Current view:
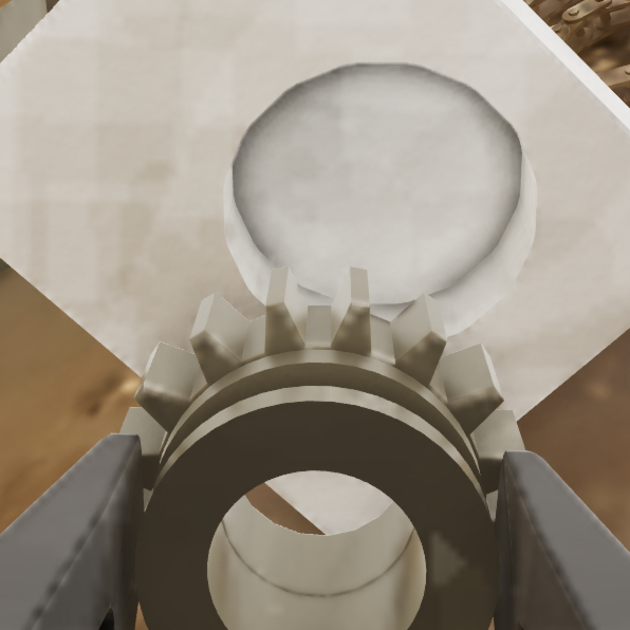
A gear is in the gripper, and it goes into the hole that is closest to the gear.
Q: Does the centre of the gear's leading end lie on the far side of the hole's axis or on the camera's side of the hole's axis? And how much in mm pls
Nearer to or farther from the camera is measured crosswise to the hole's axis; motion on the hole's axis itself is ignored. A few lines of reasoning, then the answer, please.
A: Leading end at x=320, y=450, hole at x=379, y=212
Gap along the axis ≈ 36.5 mm
Pushed straight in, it lands at x=324, y=285
Its miss has a component of 71.6 px away from the camera
Scale that way ≈ 7.2 px/mm
Offset = 71.6 / 7.2 = 9.9 mm
Answer: far side, 9.9 mm
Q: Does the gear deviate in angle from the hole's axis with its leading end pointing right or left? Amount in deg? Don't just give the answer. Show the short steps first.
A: Leading end at x=320, y=450
20 mm back along its center line: x=316, y=559
If it were straight, that would be at x=316, y=589
The difference has a component of 1.0 px right
At about 11.89 px/mm, that's 1.0 / 11.89 = 0.1 mm
Its tail end leans asin(0.1 / 20) = 0° that way
Answer: 0°
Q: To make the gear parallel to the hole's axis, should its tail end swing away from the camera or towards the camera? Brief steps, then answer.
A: If it were straight, the gear would be seen about 34° from end-on
It's seen about 26° from end-on
Its tail end leans 34 - 26 = 8° towards the camera, so its leading end points away from the camera
Answer: away
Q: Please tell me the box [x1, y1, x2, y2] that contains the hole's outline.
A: [223, 62, 537, 351]
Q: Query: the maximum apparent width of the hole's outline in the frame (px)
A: 316 px
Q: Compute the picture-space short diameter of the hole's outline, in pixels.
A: 289 px
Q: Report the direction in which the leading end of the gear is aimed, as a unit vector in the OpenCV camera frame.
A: [0.03, -0.17, 0.99]
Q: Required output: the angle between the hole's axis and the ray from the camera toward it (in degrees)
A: 23°
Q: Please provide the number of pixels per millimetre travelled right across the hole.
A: 8.0
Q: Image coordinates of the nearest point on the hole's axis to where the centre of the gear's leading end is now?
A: x=391, y=361
